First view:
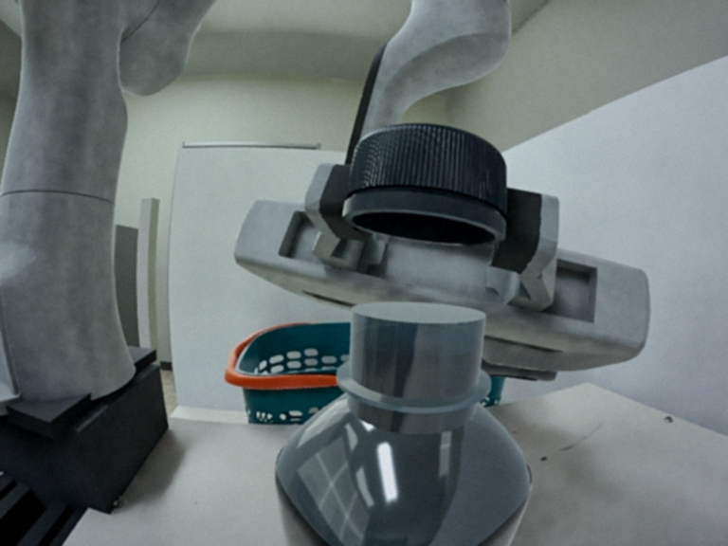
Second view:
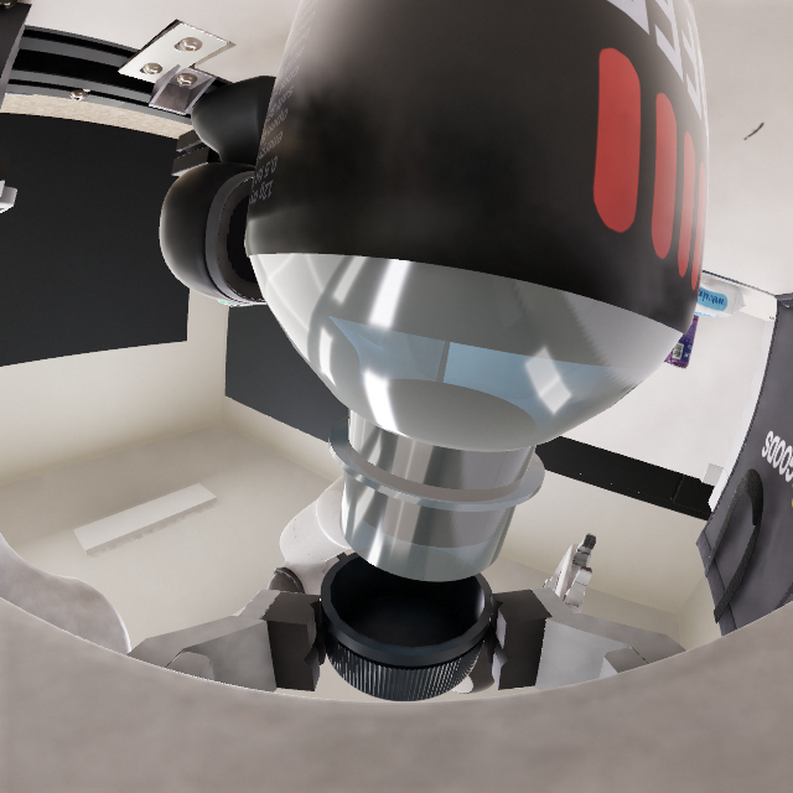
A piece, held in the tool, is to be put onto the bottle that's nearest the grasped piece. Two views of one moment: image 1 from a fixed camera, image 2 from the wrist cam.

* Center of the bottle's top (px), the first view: (418, 310)
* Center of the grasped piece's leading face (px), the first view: (423, 231)
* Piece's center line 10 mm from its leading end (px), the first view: (427, 191)
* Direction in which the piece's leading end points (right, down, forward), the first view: [-0.14, 0.99, -0.01]
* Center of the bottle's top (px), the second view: (422, 525)
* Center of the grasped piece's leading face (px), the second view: (407, 590)
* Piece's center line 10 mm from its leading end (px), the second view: (404, 620)
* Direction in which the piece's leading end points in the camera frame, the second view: [0.07, -0.97, -0.21]
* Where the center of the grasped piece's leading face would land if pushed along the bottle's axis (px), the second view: (423, 523)
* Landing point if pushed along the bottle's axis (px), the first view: (419, 310)
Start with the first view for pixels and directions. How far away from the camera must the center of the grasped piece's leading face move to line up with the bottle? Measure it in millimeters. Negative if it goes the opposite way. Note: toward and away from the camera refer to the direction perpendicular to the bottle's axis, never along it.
1
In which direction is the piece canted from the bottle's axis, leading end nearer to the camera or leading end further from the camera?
Nearer
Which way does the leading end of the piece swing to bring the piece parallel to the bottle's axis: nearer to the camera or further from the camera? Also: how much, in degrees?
3° further
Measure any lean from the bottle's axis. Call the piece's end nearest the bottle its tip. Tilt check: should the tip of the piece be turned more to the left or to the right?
right
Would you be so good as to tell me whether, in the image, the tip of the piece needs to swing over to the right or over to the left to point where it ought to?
It needs to swing 5° over to the right.
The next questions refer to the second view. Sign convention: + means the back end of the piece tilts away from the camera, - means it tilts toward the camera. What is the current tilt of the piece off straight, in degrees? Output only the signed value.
-3
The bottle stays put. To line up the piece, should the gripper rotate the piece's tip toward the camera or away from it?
Rotate the tip 3° toward the camera.
